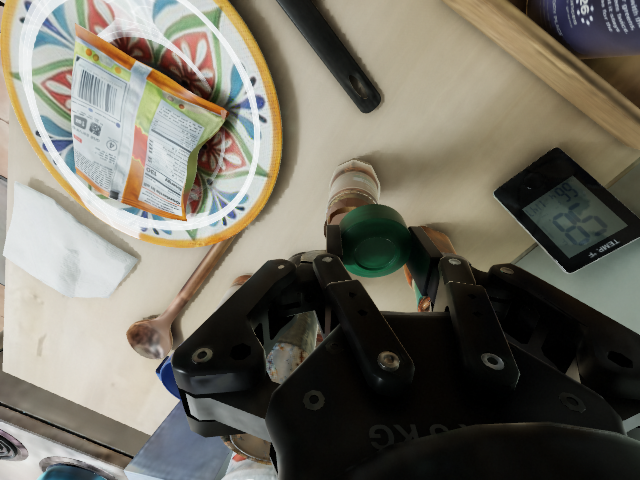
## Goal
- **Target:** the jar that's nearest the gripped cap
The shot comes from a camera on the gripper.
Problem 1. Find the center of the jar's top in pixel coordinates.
[349, 231]
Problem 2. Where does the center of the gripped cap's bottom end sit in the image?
[371, 233]
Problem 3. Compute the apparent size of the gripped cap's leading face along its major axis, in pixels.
70 px
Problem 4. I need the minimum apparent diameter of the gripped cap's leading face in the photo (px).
55 px
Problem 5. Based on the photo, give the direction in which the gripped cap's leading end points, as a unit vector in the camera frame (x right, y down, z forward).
[0.02, -0.60, 0.80]
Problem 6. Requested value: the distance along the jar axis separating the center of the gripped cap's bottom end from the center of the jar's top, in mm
17.9 mm
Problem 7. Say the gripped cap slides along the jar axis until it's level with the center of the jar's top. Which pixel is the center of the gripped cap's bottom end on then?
[370, 220]
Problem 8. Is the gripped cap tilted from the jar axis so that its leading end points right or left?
left
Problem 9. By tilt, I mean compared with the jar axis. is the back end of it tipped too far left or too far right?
right
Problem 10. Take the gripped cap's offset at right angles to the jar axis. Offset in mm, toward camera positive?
8.3 mm
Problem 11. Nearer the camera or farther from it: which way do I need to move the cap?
Farther from it.
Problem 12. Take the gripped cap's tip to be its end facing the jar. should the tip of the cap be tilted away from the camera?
yes
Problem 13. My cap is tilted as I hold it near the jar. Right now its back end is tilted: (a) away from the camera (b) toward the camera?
a
